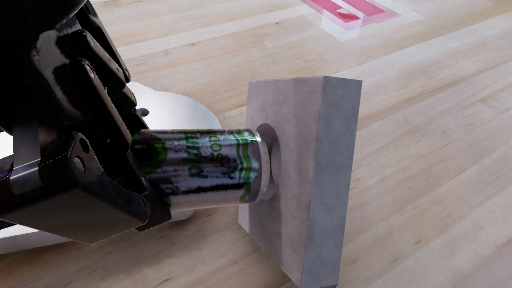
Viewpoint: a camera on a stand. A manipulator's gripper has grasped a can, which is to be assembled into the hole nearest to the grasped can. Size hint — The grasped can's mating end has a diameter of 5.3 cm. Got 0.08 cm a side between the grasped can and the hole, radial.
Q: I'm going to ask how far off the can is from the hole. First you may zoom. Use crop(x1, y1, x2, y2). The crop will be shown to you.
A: crop(70, 68, 290, 288)
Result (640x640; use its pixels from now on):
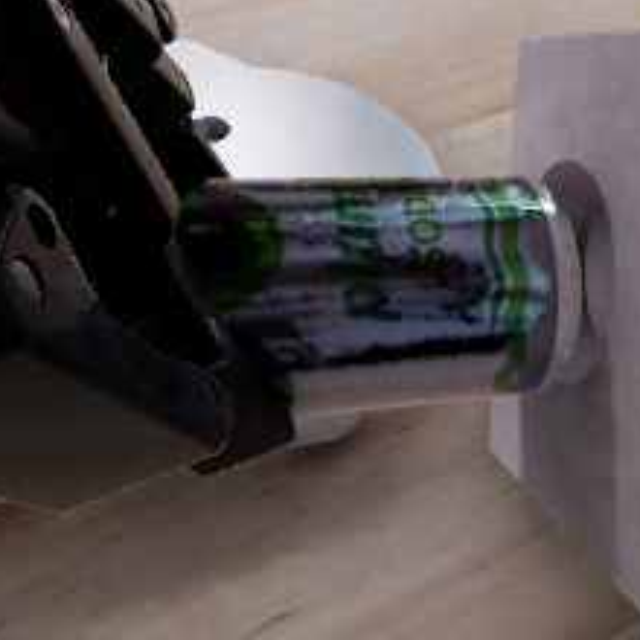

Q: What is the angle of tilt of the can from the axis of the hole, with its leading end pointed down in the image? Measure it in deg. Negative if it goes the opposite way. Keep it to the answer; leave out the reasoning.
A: -3

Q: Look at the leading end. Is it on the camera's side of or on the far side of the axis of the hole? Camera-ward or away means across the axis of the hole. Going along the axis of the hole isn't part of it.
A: Far side

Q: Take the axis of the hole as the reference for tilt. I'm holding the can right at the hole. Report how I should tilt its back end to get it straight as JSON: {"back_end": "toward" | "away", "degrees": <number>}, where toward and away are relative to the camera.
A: {"back_end": "toward", "degrees": 2}

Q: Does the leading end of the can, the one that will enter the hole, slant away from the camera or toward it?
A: toward

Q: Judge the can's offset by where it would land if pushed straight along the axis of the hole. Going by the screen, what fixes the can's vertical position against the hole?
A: Bring it higher

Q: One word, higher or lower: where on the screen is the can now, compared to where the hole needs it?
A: lower

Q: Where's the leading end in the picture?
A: (546, 281)

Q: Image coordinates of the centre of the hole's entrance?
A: (562, 270)

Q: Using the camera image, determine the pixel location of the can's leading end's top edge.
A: (541, 189)

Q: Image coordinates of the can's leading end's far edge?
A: (513, 281)

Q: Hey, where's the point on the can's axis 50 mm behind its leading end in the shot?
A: (343, 293)

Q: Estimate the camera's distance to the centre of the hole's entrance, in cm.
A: 23.5 cm

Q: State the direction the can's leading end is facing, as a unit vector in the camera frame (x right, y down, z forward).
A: [0.93, -0.03, 0.37]

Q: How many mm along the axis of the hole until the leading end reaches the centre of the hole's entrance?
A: 3 mm

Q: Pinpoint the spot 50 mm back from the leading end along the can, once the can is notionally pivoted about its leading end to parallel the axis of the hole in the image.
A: (344, 282)

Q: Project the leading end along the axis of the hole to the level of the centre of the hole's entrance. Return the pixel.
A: (558, 281)
